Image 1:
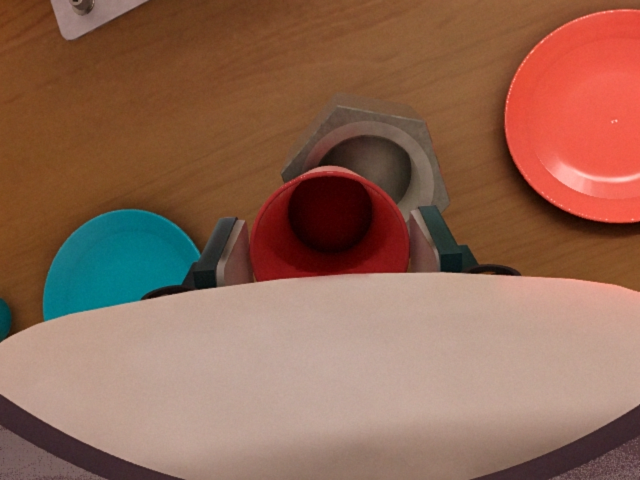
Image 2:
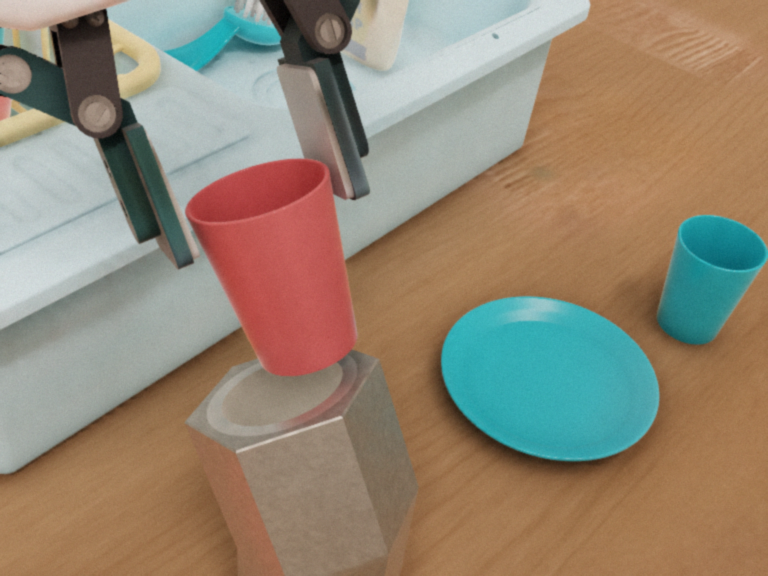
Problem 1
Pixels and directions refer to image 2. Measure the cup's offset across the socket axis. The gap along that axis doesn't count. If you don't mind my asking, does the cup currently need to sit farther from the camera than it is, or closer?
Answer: closer

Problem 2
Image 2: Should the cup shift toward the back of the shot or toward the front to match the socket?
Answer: Toward the front

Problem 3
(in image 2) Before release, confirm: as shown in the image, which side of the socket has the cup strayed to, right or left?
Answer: Right

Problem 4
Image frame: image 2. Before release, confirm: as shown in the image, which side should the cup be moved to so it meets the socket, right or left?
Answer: Left

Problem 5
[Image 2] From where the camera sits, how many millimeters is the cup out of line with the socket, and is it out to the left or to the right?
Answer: 12 mm, to the right

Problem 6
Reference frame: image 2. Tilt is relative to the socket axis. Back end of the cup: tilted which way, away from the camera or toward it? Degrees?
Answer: Toward the camera, 5°

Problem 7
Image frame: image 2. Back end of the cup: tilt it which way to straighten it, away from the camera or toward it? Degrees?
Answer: Away from the camera, 5°
